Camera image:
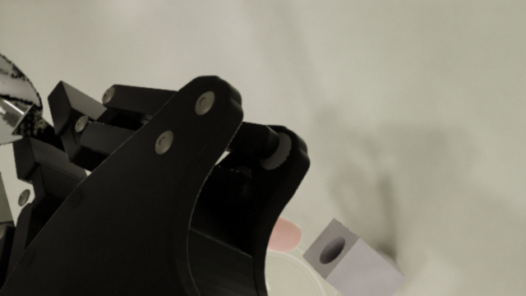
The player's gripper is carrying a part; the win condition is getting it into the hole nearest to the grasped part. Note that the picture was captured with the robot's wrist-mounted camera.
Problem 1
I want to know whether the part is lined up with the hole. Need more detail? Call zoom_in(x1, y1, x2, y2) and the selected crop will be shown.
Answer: zoom_in(240, 146, 390, 296)
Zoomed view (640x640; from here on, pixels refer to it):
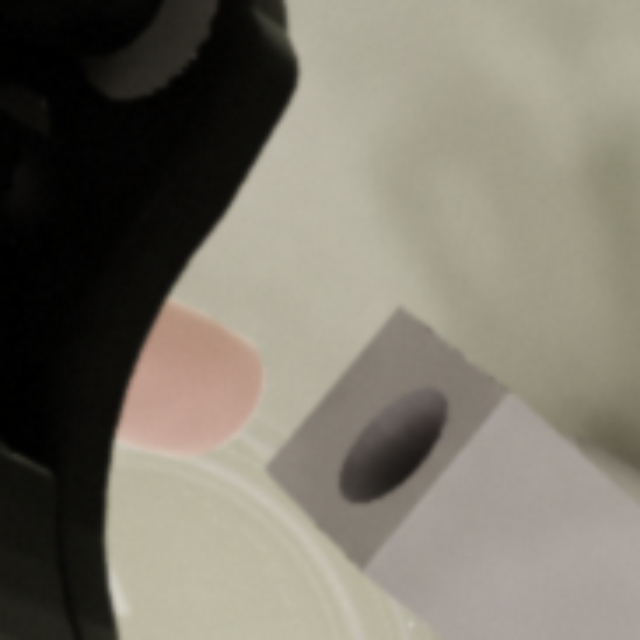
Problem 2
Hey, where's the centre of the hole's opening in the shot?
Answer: (393, 445)
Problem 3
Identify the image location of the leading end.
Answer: (235, 408)
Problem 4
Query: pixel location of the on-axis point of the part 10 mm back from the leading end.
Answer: (181, 385)
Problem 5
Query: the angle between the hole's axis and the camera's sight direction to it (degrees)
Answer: 50°
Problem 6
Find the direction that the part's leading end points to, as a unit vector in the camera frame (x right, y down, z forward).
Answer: [0.57, 0.36, 0.74]
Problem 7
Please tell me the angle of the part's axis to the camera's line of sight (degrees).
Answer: 35°
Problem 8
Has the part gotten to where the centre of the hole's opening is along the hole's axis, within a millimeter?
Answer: no
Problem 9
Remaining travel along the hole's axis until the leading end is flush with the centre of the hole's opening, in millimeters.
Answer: 35.4 mm
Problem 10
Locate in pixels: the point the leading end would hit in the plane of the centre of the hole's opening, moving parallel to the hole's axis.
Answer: (444, 576)
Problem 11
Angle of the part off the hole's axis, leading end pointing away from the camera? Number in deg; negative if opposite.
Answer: 20
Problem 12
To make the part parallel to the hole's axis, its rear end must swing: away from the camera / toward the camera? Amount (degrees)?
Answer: away, 20°
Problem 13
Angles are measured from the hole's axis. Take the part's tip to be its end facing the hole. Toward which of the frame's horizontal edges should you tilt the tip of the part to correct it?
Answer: Toward the bottom edge
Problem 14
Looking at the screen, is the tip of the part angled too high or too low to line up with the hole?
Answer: Too high
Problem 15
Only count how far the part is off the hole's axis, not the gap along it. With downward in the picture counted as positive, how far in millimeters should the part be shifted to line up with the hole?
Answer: -7.7 mm
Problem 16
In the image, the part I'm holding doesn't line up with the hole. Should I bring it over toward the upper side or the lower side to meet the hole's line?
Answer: upper
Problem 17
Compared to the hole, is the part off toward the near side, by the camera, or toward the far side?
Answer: Toward the near side, 20.0 mm.
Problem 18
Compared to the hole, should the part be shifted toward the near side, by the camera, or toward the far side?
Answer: Toward the far side, 20.0 mm.
